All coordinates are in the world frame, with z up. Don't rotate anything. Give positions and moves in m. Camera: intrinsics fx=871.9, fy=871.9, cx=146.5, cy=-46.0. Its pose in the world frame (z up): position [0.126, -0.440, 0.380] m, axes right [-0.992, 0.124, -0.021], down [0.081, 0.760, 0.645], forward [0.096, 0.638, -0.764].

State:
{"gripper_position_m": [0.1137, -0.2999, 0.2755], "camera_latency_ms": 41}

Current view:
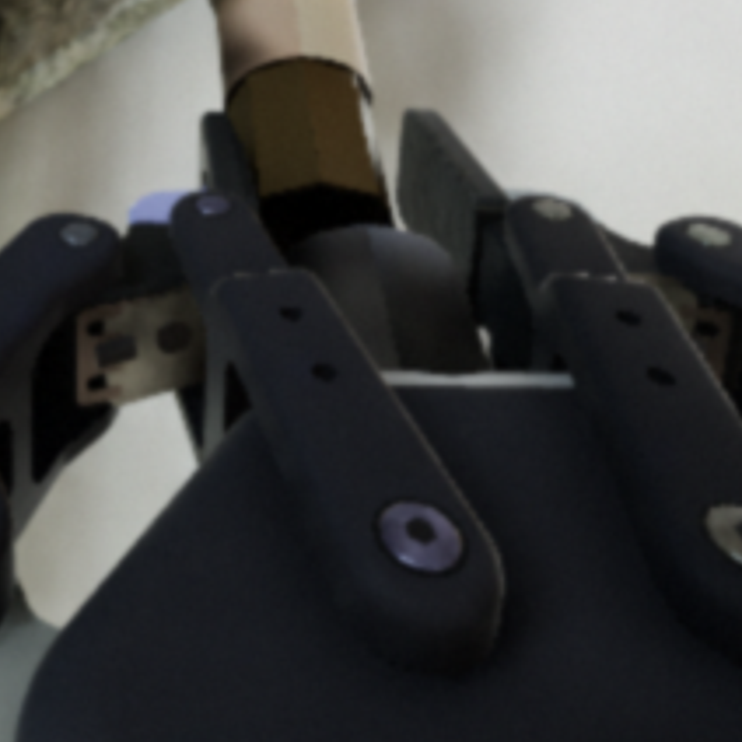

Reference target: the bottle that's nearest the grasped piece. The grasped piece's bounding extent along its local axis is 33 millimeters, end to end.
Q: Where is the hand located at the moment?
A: [0.1137, -0.2999, 0.2755]
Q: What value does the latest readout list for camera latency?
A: 41 ms
